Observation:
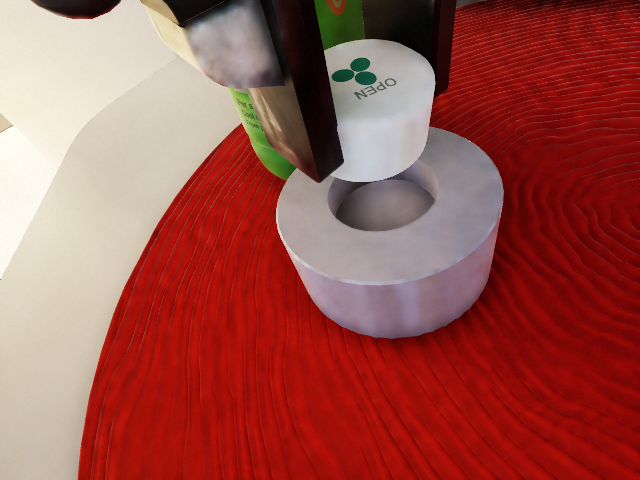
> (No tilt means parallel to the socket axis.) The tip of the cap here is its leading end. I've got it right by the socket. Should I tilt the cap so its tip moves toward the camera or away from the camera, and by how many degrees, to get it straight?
Tip toward the camera, 9°
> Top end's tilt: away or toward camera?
toward
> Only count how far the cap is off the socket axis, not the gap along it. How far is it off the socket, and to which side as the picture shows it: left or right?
2 mm to the left
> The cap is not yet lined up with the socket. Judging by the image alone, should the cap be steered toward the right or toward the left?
Toward the right
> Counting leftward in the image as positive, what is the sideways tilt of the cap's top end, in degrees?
-7°
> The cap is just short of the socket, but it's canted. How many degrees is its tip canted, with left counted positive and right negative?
+7°
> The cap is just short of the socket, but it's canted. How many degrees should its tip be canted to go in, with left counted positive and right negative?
-7°
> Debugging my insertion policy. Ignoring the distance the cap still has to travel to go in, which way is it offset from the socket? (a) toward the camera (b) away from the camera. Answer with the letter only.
b
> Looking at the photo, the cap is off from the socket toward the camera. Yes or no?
No
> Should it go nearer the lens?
Yes
